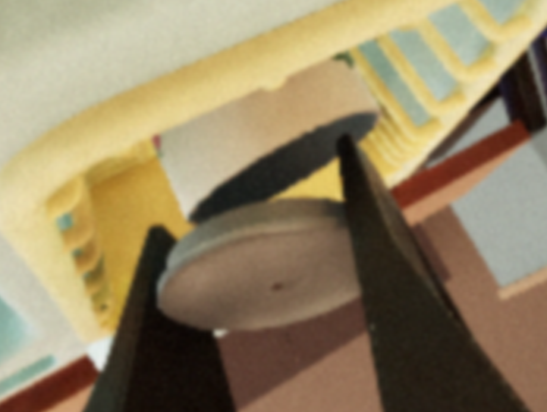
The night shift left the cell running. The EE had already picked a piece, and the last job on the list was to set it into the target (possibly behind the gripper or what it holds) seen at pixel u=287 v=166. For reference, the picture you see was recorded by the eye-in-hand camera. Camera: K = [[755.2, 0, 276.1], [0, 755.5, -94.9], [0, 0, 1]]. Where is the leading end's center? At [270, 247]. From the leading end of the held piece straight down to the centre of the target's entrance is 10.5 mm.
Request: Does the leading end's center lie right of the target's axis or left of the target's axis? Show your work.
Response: Leading end at [270, 247], target at [287, 166]
Gap along the axis ≈ 10.5 mm
Pushed straight in, it lands at [247, 198]
Its miss has a component of 50.0 px left
Scale that way ≈ 4.96 px/mm
Offset = 50.0 / 4.96 = 10.1 mm
So: Left
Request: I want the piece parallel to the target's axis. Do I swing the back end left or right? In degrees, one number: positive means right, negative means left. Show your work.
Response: Leading end at [270, 247]
10 mm back along its center line: [279, 299]
If it were straight, that would be at [294, 296]
The difference has a component of 13.8 px left
At about 5.28 px/mm, that's 13.8 / 5.28 = 2.6 mm
Its back end leans asin(2.6 / 10) = 15° that way, so its leading end points right
So: 15
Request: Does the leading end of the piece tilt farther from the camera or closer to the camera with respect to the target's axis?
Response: Farther
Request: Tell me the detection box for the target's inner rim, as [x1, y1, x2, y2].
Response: [191, 109, 376, 221]
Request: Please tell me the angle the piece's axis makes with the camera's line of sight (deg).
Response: 67°
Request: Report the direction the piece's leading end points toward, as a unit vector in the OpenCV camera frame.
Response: [-0.17, -0.66, 0.73]
